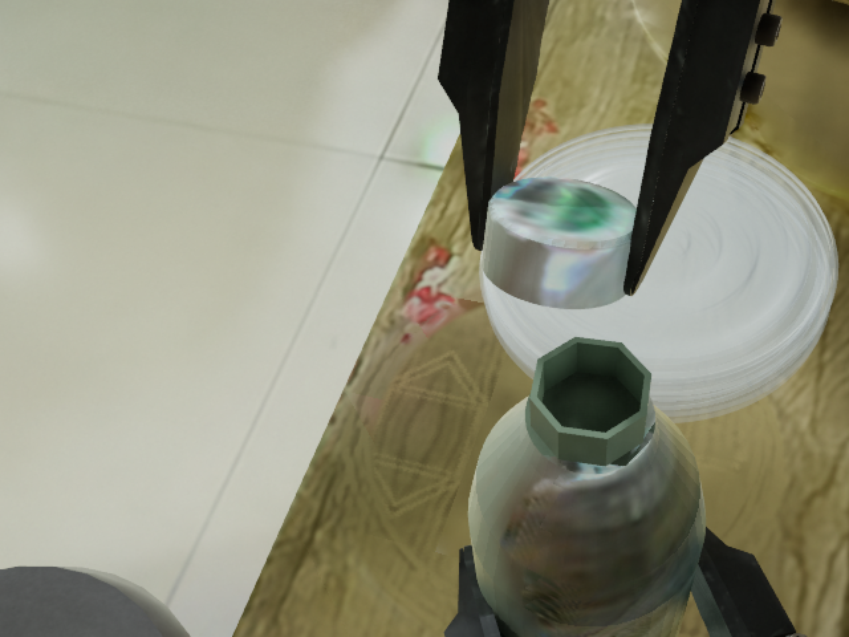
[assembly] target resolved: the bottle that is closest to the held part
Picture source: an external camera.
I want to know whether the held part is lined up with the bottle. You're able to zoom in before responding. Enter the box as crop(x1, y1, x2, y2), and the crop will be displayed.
crop(390, 170, 760, 540)
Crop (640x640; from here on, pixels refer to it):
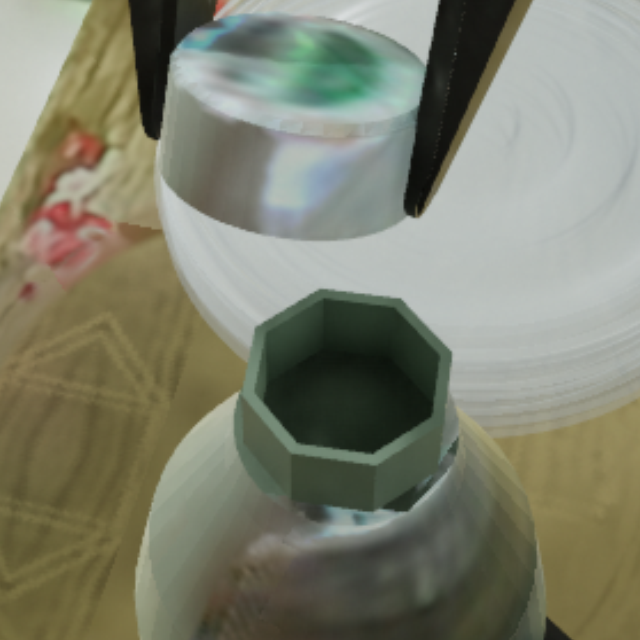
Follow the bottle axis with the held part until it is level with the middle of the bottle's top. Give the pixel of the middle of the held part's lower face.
(287, 273)
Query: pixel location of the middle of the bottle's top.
(347, 373)
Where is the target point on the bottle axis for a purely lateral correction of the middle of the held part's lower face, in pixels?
(350, 280)
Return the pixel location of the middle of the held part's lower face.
(287, 177)
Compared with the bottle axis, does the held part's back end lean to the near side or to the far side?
Far side
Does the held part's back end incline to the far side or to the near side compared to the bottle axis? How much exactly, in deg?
Far side, 23.0 degrees
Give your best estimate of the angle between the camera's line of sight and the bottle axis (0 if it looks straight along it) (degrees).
33.3 degrees
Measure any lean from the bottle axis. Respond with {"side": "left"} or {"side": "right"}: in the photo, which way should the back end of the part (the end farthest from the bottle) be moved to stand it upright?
{"side": "left"}
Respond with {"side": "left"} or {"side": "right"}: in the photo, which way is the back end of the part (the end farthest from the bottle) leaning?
{"side": "right"}
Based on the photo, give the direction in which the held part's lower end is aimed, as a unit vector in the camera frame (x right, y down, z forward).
[-0.08, 0.85, 0.51]
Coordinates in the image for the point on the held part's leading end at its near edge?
(291, 245)
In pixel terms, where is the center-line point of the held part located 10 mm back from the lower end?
(299, 99)
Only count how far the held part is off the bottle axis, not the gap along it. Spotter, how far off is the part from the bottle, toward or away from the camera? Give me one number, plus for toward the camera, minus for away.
-14.5 mm
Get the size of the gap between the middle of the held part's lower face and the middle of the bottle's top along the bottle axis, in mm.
18.5 mm
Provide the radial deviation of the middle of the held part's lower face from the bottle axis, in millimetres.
16.2 mm
